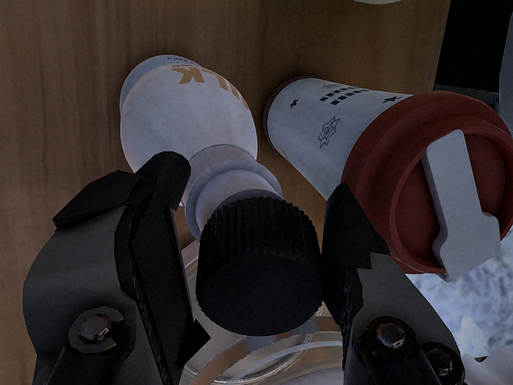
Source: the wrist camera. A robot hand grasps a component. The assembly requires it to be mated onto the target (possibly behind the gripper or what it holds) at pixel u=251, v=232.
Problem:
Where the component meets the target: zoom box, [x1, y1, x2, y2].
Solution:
[180, 130, 370, 320]
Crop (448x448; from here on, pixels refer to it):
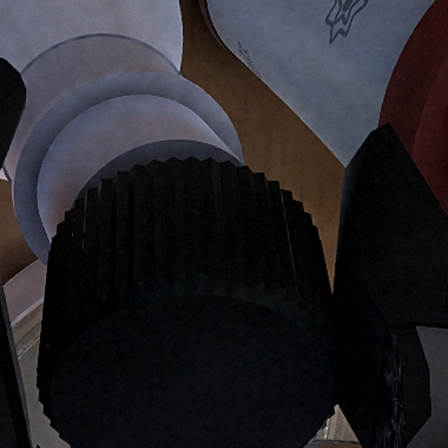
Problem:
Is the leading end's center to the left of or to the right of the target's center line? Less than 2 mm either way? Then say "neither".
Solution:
neither
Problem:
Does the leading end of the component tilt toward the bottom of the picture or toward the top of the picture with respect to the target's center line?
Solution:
Up
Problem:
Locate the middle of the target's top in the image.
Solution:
x=167, y=241
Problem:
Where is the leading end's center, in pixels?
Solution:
x=185, y=266
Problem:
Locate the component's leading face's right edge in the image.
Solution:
x=321, y=271
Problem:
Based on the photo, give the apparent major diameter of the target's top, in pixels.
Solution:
217
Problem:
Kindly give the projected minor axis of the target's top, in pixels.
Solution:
189
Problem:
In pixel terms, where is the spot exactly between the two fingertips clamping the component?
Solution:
x=182, y=191
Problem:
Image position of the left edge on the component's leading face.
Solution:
x=48, y=261
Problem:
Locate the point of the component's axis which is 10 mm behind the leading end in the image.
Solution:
x=188, y=329
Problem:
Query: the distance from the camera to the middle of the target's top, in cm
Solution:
13.2 cm
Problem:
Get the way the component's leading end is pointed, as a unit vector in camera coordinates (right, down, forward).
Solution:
[-0.03, -0.59, 0.81]
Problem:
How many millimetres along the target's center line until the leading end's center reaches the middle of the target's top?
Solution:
7 mm
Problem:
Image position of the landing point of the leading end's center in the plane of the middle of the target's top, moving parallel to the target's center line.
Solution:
x=169, y=240
